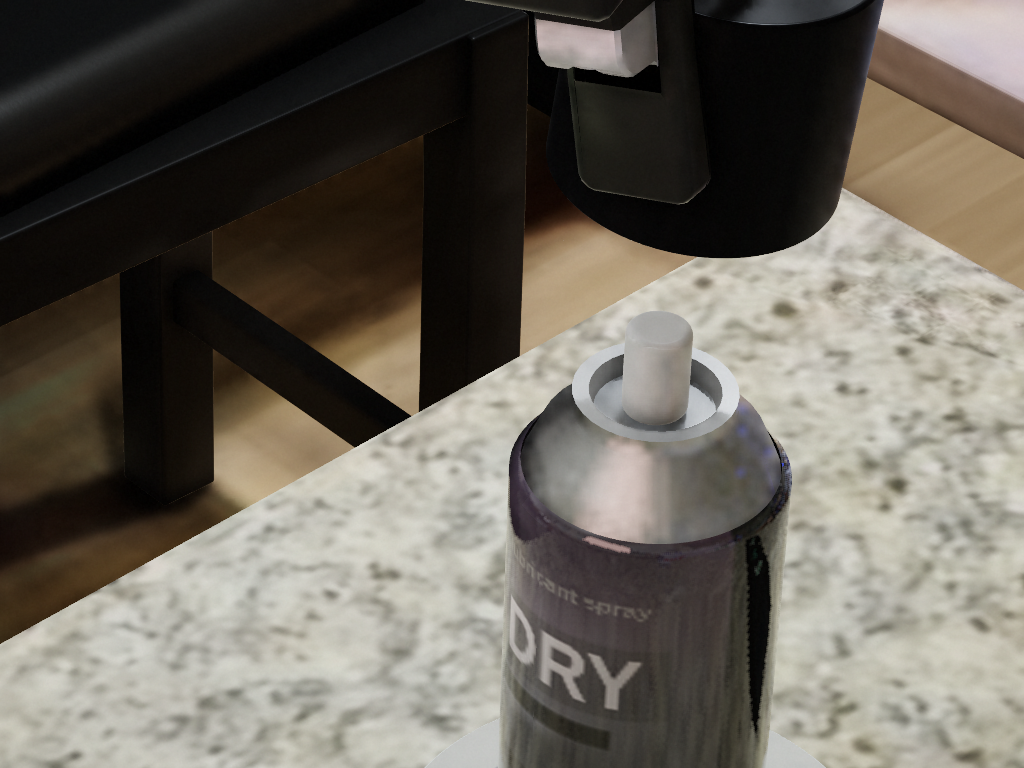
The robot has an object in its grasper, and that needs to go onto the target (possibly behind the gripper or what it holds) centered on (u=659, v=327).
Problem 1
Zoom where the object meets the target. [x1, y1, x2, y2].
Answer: [494, 0, 1024, 530]
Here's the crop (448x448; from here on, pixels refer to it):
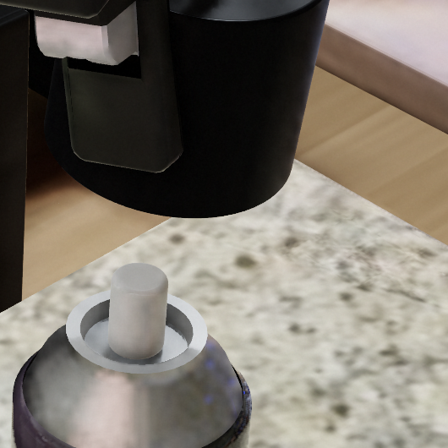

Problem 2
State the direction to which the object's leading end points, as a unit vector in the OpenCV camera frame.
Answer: [-0.13, 0.78, 0.62]

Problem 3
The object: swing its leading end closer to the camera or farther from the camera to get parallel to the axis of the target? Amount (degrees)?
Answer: 1 degree closer

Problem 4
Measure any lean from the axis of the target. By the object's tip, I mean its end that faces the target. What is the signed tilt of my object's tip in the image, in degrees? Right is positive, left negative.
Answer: -6°

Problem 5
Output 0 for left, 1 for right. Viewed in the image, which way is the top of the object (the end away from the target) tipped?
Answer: 1

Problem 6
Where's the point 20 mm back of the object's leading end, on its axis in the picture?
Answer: (184, 61)

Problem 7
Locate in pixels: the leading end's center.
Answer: (168, 142)

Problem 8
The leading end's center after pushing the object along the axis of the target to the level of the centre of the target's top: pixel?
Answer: (159, 269)

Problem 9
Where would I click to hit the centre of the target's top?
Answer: (140, 276)

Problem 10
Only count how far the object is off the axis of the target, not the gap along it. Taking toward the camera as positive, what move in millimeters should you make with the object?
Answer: 2.9 mm

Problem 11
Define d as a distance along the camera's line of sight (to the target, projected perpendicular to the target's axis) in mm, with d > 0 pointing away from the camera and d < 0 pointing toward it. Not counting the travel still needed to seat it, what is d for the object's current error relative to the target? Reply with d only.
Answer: 2.9

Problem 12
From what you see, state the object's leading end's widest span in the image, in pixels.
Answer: 251

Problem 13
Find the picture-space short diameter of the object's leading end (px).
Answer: 143

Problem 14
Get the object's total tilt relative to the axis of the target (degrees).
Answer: 6
